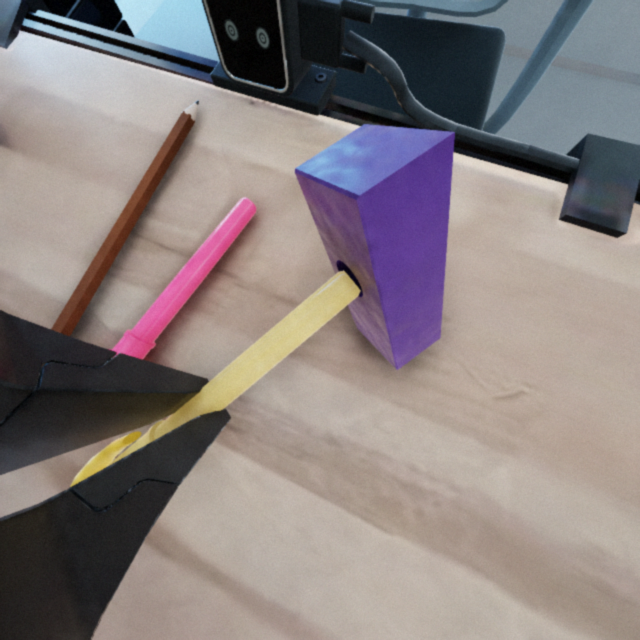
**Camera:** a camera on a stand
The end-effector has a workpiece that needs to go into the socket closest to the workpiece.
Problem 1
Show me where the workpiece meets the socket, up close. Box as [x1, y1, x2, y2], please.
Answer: [270, 220, 420, 370]
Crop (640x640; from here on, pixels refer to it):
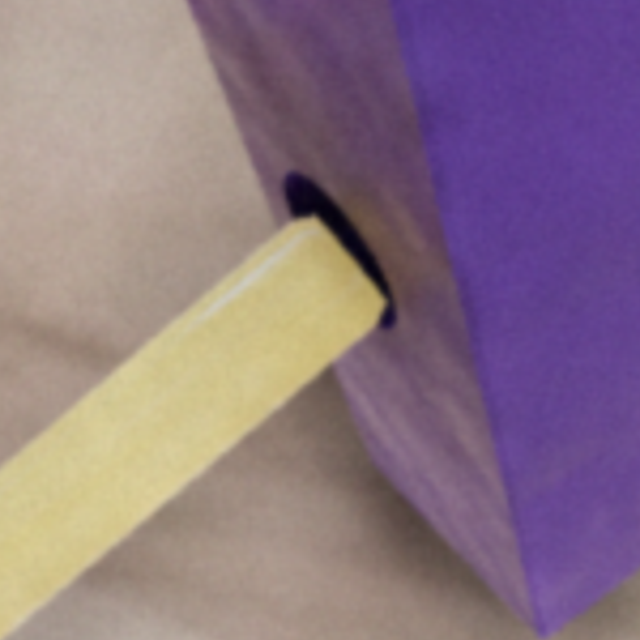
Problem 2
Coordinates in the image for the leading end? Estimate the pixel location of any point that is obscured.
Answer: (350, 259)
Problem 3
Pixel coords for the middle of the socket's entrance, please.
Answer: (338, 251)
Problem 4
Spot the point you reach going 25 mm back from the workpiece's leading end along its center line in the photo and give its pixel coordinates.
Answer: (80, 486)
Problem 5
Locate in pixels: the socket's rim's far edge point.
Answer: (319, 265)
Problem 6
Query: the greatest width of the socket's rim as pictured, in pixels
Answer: 188 px
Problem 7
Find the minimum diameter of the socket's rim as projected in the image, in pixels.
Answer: 51 px
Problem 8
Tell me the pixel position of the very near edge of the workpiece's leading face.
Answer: (353, 259)
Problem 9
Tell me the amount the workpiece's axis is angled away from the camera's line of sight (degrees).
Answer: 88 degrees
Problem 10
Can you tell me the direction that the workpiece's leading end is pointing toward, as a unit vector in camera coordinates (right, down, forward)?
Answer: [0.76, -0.63, -0.17]
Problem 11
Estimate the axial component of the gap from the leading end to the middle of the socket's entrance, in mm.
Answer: 1 mm
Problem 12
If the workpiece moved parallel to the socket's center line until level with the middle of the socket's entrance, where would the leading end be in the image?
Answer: (367, 247)
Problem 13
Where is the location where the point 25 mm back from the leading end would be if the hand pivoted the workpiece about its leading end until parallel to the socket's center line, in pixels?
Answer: (46, 471)
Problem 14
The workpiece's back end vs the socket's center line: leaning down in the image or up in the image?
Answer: down
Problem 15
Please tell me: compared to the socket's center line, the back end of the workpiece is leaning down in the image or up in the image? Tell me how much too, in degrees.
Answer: down, 5 degrees
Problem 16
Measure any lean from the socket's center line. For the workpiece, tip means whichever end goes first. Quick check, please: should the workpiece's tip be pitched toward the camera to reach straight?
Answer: No
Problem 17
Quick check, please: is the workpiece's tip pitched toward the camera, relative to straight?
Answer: Yes
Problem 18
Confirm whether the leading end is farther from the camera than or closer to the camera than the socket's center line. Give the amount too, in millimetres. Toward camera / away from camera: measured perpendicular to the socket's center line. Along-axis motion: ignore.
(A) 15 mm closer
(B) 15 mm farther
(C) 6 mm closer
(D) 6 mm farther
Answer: C
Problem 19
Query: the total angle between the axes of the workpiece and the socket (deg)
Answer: 15 degrees
